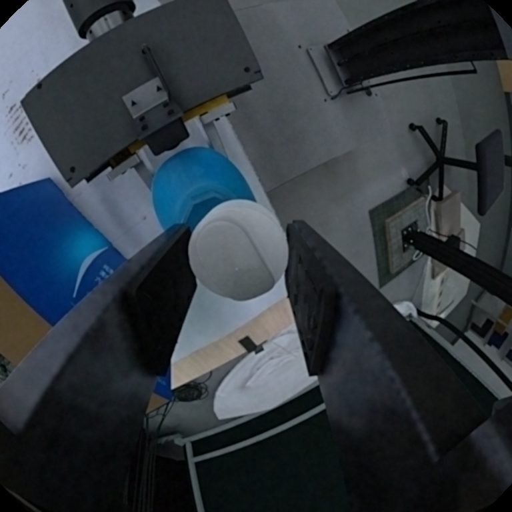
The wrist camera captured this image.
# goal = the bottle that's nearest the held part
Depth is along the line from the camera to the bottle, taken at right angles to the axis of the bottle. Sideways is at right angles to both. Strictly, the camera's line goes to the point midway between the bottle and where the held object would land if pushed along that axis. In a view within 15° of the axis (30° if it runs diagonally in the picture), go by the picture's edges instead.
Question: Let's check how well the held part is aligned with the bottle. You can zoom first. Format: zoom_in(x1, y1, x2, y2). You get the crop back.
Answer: zoom_in(150, 150, 300, 300)
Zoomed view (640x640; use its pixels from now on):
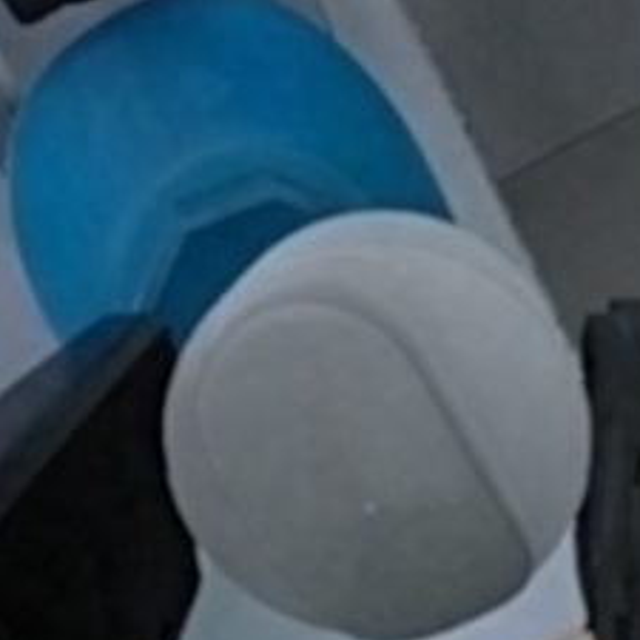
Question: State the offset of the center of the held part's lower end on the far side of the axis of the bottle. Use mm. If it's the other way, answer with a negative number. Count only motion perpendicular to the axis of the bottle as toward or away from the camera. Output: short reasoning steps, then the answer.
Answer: Leading end at [383, 387], bottle at [269, 317]
Gap along the axis ≈ 13.5 mm
Pushed straight on, it lands at [354, 343]
Its miss has a component of 63.5 px to the far side
Scale that way ≈ 9.47 px/mm
Offset = 63.5 / 9.47 = 6.7 mm
=> 6.7
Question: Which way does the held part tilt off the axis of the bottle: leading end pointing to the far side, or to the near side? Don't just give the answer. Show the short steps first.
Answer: Leading end at [383, 387]
20 mm back along its center line: [372, 480]
If it were straight, that would be at [445, 481]
The difference has a component of 31.7 px to the near side
At about 12.39 px/mm, that's 31.7 / 12.39 = 2.6 mm
Its rear end leans asin(2.6 / 20) = 7° that way, so its leading end points to the far side
=> Far side
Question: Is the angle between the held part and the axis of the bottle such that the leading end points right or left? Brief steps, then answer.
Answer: Leading end at [383, 387]
20 mm back along its center line: [372, 480]
If it were straight, that would be at [445, 481]
The difference has a component of 62.9 px left
At about 14.13 px/mm, that's 62.9 / 14.13 = 4.5 mm
Its rear end leans asin(4.5 / 20) = 13° that way, so its leading end points right
=> Right
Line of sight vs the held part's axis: 19 degrees
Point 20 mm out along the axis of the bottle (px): [297, 384]
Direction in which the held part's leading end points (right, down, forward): [-0.02, -0.39, 0.92]
